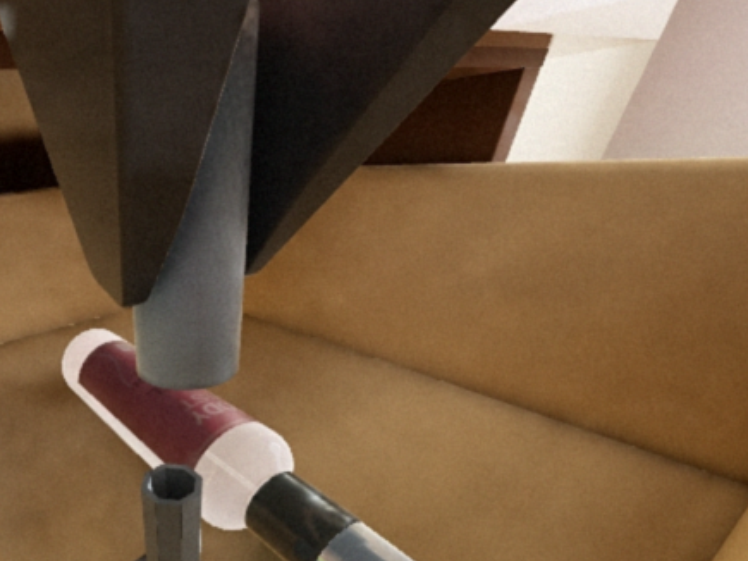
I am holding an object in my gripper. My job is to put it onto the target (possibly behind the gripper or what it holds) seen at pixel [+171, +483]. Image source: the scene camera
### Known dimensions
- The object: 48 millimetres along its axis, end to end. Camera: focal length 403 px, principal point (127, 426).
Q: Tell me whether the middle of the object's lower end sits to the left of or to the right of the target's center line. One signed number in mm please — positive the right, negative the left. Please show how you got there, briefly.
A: Leading end at (186, 366), target at (171, 483)
Gap along the axis ≈ 25.4 mm
Pushed straight on, it lands at (186, 478)
Its miss has a component of 14.5 px to the right
Scale that way ≈ 4.93 px/mm
Offset = 14.5 / 4.93 = 2.9 mm
=> 2.9
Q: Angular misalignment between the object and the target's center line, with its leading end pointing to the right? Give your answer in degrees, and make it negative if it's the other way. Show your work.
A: Leading end at (186, 366)
20 mm back along its center line: (185, 238)
If it were straight, that would be at (187, 238)
The difference has a component of 1.3 px to the left
At about 7.1 px/mm, that's 1.3 / 7.1 = 0.2 mm
Its rear end leans asin(0.2 / 20) = 1° that way, so its leading end points to the right
=> 1
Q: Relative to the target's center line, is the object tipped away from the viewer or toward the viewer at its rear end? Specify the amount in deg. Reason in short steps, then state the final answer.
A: Leading end at (186, 366)
20 mm back along its center line: (185, 238)
If it were straight, that would be at (187, 238)
The difference has a component of 0.4 px away from the viewer
At about 1.3 px/mm, that's 0.4 / 1.3 = 0.3 mm
Its rear end leans asin(0.3 / 20) = 1° that way, so its leading end points toward the viewer
=> away, 1°
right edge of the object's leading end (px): (238, 364)
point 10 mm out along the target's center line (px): (170, 443)
